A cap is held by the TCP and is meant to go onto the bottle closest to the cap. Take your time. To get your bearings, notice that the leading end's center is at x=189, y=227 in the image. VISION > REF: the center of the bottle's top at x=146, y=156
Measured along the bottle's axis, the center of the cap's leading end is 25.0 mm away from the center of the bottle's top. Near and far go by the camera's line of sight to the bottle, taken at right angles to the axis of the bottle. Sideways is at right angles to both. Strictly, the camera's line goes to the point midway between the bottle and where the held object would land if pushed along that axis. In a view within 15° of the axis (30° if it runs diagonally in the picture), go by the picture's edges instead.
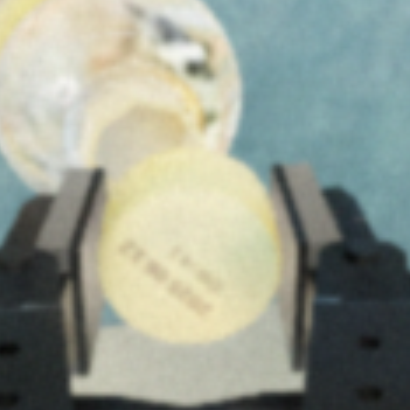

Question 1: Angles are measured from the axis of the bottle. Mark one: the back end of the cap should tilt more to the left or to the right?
right
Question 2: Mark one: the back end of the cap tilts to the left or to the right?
left
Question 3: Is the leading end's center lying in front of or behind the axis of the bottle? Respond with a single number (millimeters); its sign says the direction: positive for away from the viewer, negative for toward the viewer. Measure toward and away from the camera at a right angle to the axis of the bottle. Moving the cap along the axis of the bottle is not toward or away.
+6
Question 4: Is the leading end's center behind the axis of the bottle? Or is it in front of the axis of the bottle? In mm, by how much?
behind, 6 mm
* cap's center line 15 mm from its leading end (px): x=189, y=266
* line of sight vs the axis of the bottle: 22°
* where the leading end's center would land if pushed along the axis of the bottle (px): x=162, y=178
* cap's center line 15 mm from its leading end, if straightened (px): x=209, y=264
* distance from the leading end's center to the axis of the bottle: 6 mm
